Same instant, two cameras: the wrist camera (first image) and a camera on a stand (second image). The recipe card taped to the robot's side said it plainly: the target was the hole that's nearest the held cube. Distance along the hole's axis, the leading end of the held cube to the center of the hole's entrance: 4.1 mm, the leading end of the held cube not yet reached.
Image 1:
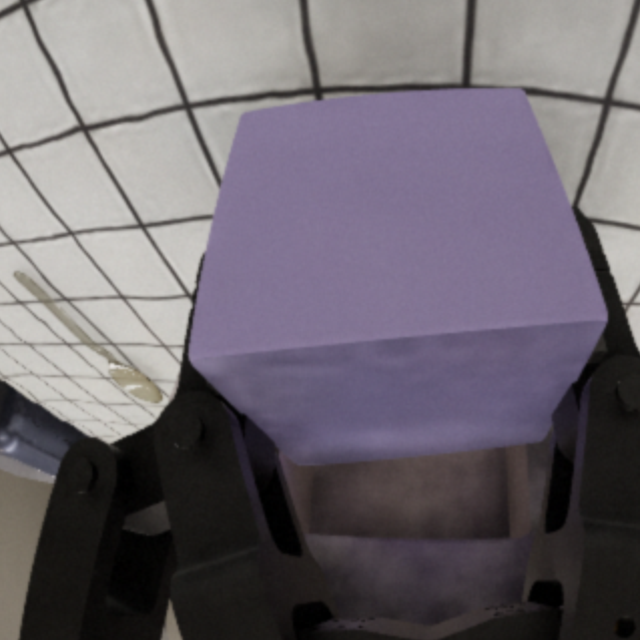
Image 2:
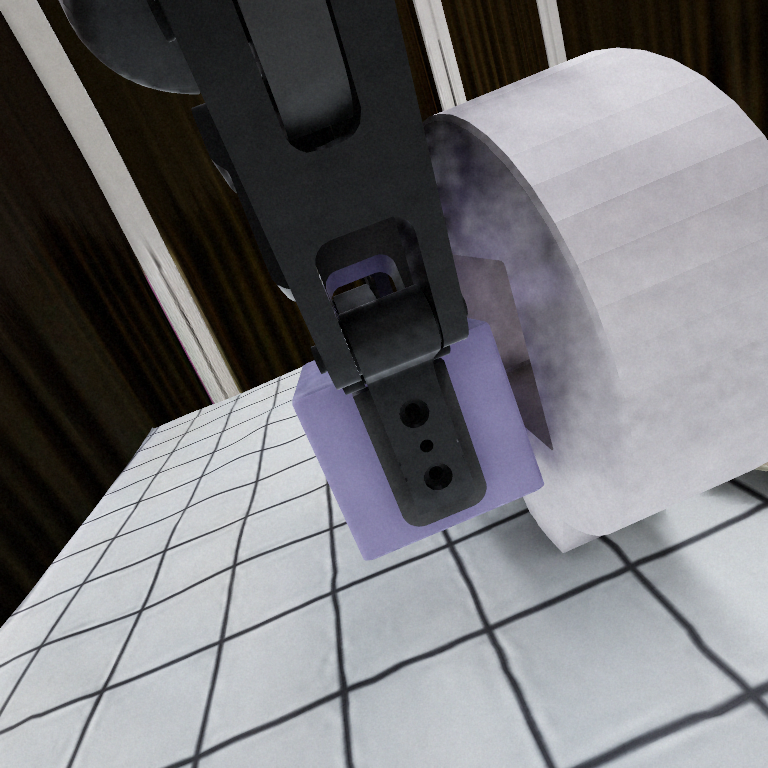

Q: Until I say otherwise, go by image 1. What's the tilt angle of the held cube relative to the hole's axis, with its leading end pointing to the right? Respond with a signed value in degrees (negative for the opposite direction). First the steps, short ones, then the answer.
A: Leading end at (409, 354)
50 mm back along its center line: (392, 180)
If it were straight, that would be at (392, 181)
The difference has a component of 0.4 px to the right
At about 7.53 px/mm, that's 0.4 / 7.53 = 0.1 mm
Its back end leans asin(0.1 / 50) = 0° that way
Answer: 0
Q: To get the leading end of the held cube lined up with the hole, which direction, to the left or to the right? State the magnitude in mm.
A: 3.9 mm left
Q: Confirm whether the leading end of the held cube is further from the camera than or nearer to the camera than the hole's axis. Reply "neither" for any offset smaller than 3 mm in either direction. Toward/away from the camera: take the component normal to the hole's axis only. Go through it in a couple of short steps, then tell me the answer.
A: Image 1: leading end at (409, 354), hole at (401, 422)
Image 2: leading end at (484, 386), hole at (486, 339)
Let g be the gap along the axis, d the offset away from image 1's camera, and s the offset to the right in image 1
s ≈ 3.9 mm
In image 1 it looks 14.1 mm out along the axis: 0.34 g + 0.94 d - 0.05 s = 14.1
In image 2 it looks 5.7 mm out along the axis: 0.96 g + 0.05 d + 0.28 s = 5.7
Solving: g = 4.1 mm, d = 13.7 mm
Answer: Further
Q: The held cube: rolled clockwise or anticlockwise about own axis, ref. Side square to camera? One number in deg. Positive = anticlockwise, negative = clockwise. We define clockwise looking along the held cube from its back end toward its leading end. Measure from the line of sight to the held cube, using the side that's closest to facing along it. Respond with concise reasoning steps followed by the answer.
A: Across its leading end, its midline runs from (296, 365) to (523, 343)
Square to the camera, that would run from (296, 367) to (523, 341)
So it's rolled about 1° clockwise
Answer: -1
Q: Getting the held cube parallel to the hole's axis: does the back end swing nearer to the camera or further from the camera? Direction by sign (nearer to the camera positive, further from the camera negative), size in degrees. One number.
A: 0
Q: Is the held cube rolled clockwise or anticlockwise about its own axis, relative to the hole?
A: Anticlockwise
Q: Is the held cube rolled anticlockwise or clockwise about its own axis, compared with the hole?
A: Anticlockwise
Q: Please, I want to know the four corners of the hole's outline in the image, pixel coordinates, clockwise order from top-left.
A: (298, 321), (518, 323), (530, 537), (271, 531)
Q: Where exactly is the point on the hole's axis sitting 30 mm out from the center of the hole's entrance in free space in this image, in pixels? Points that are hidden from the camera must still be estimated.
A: (388, 358)
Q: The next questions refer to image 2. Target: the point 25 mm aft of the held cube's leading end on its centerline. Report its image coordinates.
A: (408, 418)
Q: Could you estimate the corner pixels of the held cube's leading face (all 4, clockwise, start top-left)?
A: (437, 309), (491, 320), (547, 488), (480, 427)
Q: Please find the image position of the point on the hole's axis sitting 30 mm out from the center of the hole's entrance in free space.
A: (390, 380)
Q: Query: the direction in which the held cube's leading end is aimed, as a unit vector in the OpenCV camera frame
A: [0.92, -0.39, 0.03]
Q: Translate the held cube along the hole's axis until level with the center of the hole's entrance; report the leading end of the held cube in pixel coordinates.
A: (497, 380)
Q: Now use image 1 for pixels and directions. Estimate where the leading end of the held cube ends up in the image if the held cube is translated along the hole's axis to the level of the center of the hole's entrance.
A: (410, 362)
